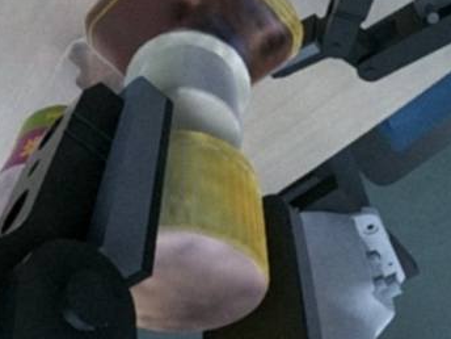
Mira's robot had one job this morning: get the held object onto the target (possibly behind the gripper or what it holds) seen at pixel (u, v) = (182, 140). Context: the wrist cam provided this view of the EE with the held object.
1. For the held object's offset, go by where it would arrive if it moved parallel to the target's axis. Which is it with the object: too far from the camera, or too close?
Too far from the camera, 4.0 mm.

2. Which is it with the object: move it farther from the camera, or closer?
Move it closer to the camera, 4.0 mm.
